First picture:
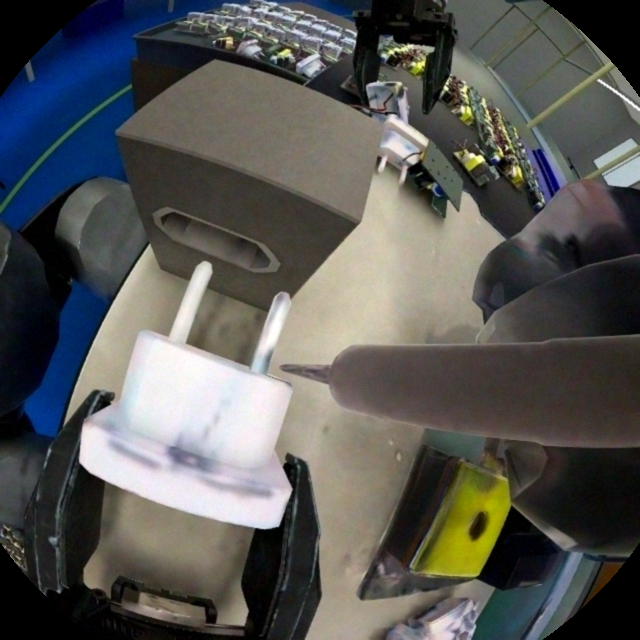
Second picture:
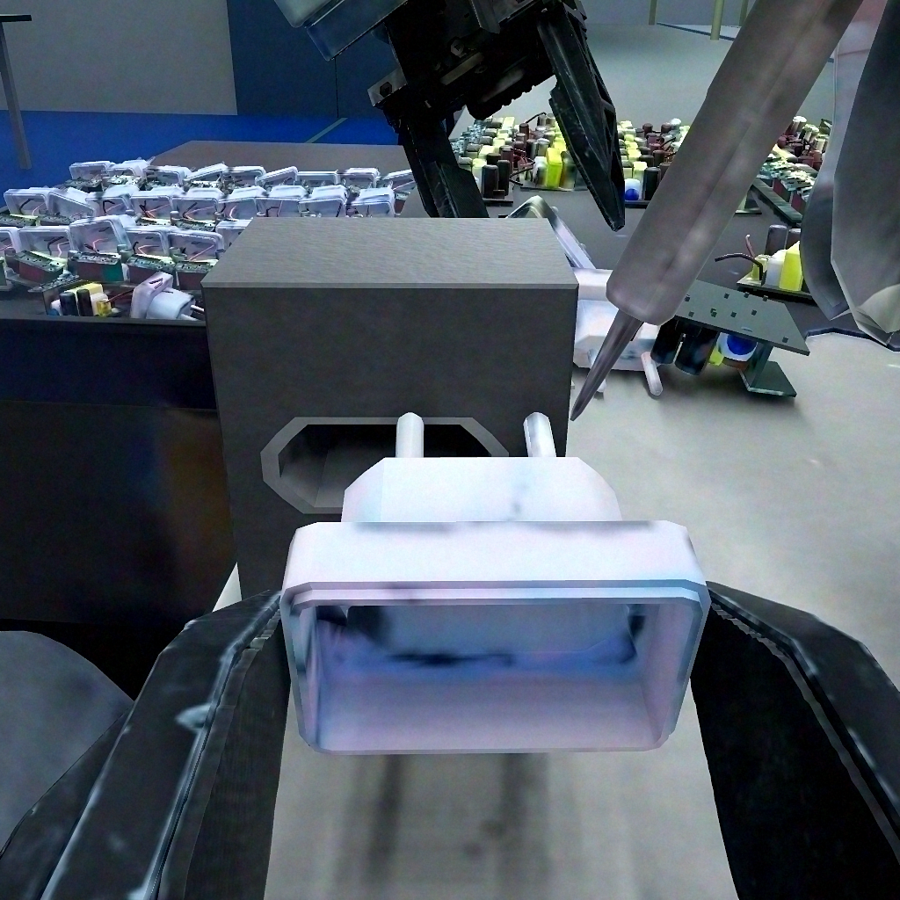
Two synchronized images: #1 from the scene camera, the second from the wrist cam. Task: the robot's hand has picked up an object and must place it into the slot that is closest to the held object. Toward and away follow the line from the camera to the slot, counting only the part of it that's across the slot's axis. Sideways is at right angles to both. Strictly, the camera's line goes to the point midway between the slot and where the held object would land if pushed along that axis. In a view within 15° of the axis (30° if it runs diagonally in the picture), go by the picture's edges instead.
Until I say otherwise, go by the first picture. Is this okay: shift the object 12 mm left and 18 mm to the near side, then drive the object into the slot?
Not yet. That move goes the wrong way. Swing the object's tail end 2° left and 9° to the near side, pivoting on its leading end. Shift the object 12 mm left and 18 mm to the far side. Then guide it straight in.
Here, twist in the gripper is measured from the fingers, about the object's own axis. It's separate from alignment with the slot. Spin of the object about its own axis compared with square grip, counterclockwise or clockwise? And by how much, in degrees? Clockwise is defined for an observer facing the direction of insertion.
Counterclockwise, 2°
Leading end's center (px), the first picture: (246, 277)
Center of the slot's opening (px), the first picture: (213, 241)
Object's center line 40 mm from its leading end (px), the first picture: (190, 447)
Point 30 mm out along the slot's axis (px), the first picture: (169, 335)
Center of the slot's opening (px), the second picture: (385, 466)
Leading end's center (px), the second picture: (473, 417)
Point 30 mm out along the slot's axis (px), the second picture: (373, 568)
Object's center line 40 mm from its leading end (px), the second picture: (488, 620)
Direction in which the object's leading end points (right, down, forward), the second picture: [-0.02, -0.61, 0.79]
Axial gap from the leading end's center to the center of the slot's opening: 14 mm
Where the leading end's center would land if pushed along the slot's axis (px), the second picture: (470, 381)
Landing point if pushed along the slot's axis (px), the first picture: (267, 230)
